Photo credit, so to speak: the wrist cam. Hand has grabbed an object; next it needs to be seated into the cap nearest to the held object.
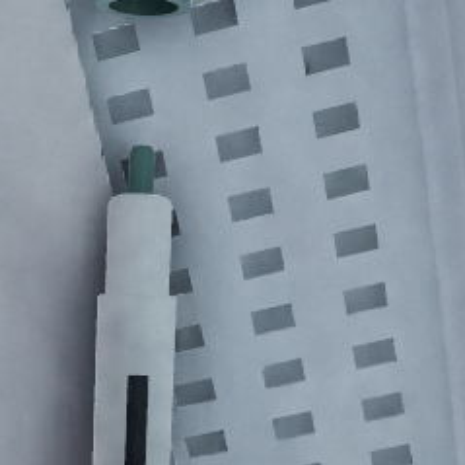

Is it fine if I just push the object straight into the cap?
Not yet. Tilt the object's rear end 8° further from the camera, pivoting on its leading end. Move the object 3.0 mm nearer to the camera. Then slide it straight in.
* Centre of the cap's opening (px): (143, 6)
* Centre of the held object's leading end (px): (142, 144)
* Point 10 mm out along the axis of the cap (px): (141, 81)
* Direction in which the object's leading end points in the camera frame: [0.03, -0.99, -0.10]

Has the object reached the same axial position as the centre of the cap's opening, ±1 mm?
No
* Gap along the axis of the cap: 18.6 mm
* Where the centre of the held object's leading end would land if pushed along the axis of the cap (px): (146, 12)
